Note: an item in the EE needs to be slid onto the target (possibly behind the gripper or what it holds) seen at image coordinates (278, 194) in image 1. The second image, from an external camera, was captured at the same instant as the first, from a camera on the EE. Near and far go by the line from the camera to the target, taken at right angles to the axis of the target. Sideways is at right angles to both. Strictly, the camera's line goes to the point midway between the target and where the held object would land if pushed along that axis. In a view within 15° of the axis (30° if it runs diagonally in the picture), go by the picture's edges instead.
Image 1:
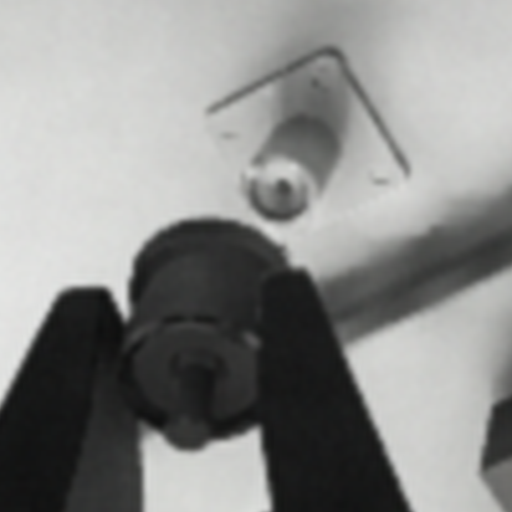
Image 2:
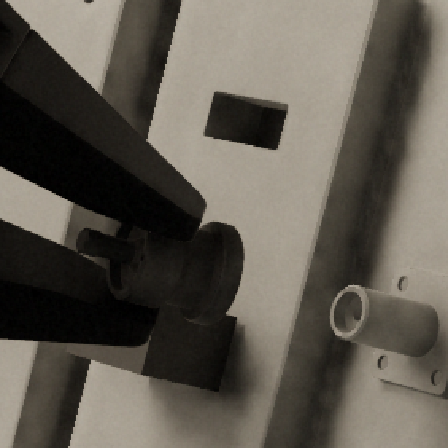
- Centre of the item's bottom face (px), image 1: [214, 282]
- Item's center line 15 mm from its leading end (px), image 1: [196, 383]
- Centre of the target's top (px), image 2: [347, 312]
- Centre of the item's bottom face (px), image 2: [220, 276]
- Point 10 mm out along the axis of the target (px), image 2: [297, 299]
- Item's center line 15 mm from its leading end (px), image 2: [126, 251]
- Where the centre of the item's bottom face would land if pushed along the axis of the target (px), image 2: [351, 309]
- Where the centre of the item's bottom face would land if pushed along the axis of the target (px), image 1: [270, 191]

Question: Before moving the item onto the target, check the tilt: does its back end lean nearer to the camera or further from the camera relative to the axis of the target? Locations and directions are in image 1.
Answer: Further

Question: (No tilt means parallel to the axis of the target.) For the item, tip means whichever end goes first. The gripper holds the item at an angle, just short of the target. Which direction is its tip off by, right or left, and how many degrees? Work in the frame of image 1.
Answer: Left, 12 degrees

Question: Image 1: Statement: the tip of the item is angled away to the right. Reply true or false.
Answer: false

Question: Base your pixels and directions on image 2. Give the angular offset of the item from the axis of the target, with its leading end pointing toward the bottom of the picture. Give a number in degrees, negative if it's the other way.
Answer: 0
